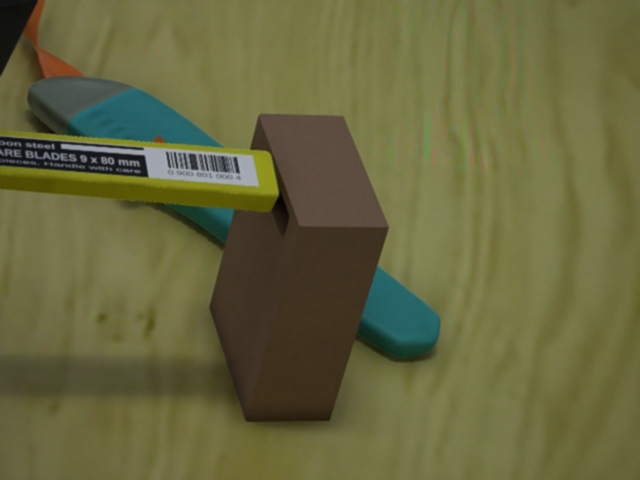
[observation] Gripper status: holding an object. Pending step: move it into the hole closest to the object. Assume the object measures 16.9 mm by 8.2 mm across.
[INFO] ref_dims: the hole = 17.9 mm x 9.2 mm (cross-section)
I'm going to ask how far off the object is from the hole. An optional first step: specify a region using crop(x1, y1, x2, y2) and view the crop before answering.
crop(90, 40, 420, 370)
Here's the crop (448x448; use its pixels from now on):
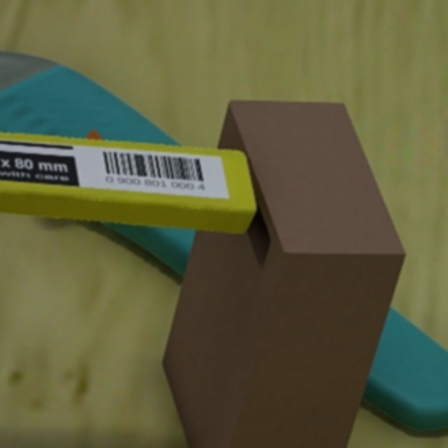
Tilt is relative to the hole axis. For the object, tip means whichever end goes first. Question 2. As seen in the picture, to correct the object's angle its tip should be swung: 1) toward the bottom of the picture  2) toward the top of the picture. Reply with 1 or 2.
2
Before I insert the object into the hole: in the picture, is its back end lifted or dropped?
Lifted
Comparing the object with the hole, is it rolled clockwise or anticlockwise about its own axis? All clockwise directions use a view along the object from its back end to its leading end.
Clockwise
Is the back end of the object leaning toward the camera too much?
Yes
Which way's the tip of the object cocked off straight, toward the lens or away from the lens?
Away
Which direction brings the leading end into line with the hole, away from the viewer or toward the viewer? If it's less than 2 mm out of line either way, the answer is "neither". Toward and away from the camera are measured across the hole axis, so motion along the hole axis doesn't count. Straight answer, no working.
Away
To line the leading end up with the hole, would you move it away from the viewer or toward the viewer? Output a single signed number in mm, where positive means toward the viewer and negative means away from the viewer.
-2.7
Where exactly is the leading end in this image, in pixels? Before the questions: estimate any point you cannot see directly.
(246, 192)
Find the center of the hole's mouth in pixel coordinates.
(256, 228)
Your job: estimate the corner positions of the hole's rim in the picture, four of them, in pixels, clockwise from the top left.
(251, 184), (271, 239), (261, 273), (241, 218)
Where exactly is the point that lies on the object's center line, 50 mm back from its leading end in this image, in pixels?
(13, 173)
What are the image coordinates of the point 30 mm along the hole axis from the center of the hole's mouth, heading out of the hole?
(117, 226)
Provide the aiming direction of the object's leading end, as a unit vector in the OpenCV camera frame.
[0.93, 0.07, 0.36]
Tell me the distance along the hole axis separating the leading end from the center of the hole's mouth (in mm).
3.1 mm
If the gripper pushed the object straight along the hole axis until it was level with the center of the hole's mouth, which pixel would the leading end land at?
(261, 192)
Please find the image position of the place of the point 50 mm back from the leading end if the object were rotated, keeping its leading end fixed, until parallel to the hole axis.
(11, 188)
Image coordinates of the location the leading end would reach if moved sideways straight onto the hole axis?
(242, 228)
